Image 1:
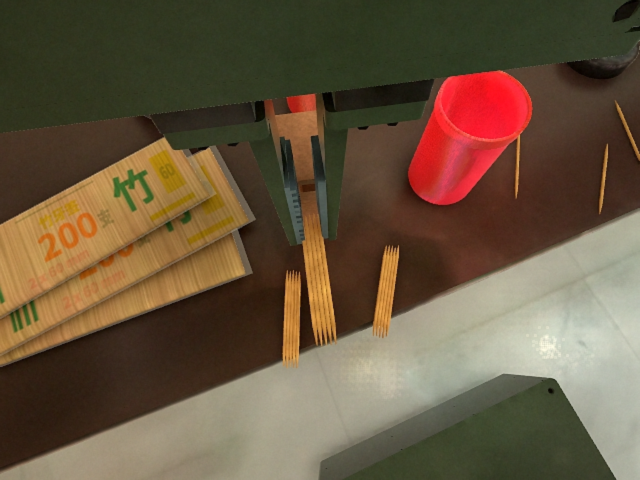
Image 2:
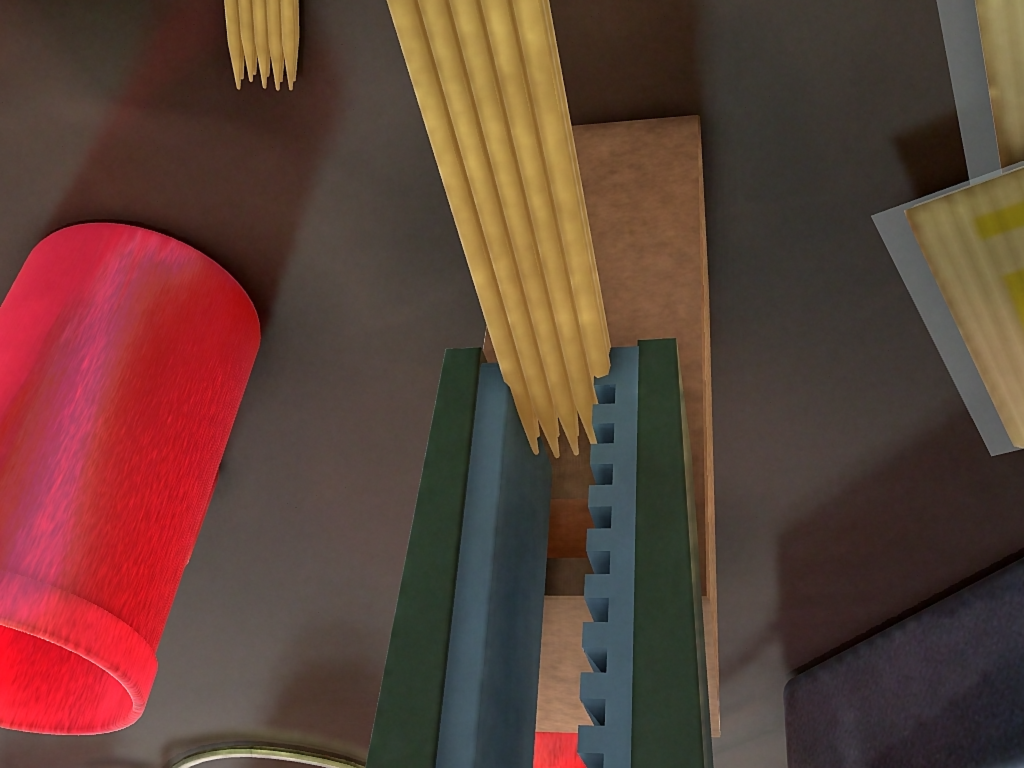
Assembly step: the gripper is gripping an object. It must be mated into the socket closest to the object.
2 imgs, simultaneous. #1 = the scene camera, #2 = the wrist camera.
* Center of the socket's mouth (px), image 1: (313, 187)
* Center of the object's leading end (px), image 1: (309, 214)
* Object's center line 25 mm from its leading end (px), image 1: (315, 264)
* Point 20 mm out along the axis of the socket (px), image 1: (318, 224)
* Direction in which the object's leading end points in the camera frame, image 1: [-0.13, -0.94, 0.33]
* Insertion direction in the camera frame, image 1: [-0.12, -0.94, 0.33]
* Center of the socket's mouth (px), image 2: (560, 527)
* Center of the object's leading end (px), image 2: (577, 448)
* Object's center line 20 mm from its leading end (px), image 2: (545, 315)
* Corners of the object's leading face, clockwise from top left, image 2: (536, 438), (620, 435), (620, 457), (534, 460)
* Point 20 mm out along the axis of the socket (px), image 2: (531, 420)
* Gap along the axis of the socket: 13.9 mm
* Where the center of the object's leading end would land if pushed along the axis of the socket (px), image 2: (593, 520)
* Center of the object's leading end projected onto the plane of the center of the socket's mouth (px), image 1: (306, 189)
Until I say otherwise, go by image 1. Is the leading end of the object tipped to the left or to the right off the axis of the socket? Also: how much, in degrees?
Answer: Left, 1°
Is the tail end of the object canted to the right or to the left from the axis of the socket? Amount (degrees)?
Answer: Right, 1°
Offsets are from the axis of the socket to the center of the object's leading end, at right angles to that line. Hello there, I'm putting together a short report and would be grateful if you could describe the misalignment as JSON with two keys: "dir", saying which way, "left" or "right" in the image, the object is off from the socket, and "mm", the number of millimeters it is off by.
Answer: {"dir": "left", "mm": 3.7}
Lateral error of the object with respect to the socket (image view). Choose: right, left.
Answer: Left
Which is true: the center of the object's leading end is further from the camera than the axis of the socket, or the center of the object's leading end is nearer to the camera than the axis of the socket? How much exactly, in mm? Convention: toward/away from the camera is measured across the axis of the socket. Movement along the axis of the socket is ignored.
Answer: Further, 0.9 mm
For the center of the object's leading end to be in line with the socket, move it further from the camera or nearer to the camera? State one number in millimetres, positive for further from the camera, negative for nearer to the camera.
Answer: -0.9
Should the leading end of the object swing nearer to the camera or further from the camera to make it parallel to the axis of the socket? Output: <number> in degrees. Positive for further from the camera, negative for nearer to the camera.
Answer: 0
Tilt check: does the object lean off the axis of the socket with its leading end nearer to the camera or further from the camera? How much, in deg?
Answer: 0°
